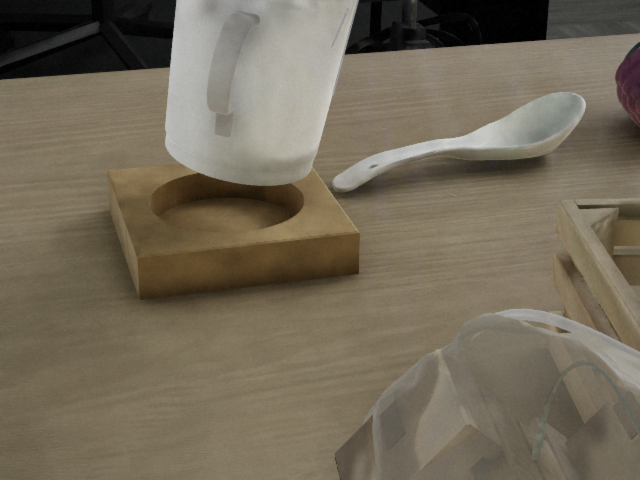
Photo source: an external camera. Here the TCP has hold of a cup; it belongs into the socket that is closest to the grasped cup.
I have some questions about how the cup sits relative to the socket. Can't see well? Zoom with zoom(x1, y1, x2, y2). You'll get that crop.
zoom(100, 0, 490, 390)
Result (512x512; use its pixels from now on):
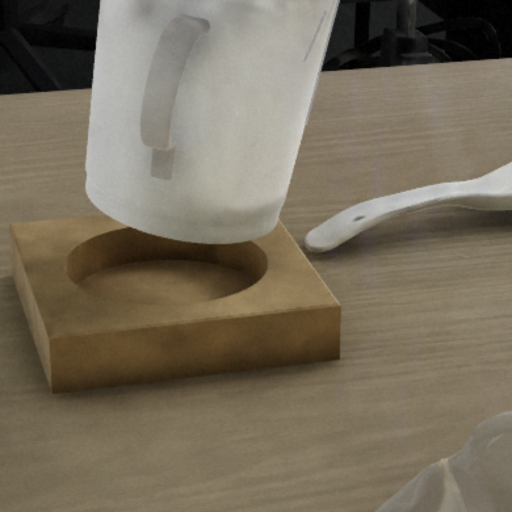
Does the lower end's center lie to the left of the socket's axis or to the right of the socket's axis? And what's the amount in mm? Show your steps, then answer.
Lower end at (182, 202), socket at (166, 262)
Gap along the axis ≈ 19.3 mm
Pushed straight in, it lands at (183, 255)
Its miss has a component of 16.5 px to the right
Scale that way ≈ 2.99 px/mm
Offset = 16.5 / 2.99 = 5.5 mm
=> Right, 5.5 mm
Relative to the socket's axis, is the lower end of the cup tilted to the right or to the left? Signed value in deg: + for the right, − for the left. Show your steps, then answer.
Lower end at (182, 202)
50 mm back along its center line: (207, 59)
If it were straight, that would be at (179, 56)
The difference has a component of 28.1 px to the right
At about 3.14 px/mm, that's 28.1 / 3.14 = 8.9 mm
Its rear end leans asin(8.9 / 50) = 10° that way, so its lower end points to the left
=> -10
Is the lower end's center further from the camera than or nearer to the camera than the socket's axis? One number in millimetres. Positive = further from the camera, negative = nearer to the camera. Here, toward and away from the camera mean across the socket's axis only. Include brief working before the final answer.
Lower end at (182, 202), socket at (166, 262)
Gap along the axis ≈ 19.3 mm
Pushed straight in, it lands at (183, 255)
Its miss has a component of 6.7 px further from the camera
Scale that way ≈ 1.2 px/mm
Offset = 6.7 / 1.2 = 5.6 mm
=> 5.6
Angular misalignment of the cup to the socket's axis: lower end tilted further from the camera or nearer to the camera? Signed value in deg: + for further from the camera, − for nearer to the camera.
1
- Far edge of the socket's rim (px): (166, 223)
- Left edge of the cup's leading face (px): (84, 187)
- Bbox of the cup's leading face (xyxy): [85, 163, 277, 244]
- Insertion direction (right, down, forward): [-0.01, 0.90, 0.43]
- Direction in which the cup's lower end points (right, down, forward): [-0.19, 0.88, 0.43]
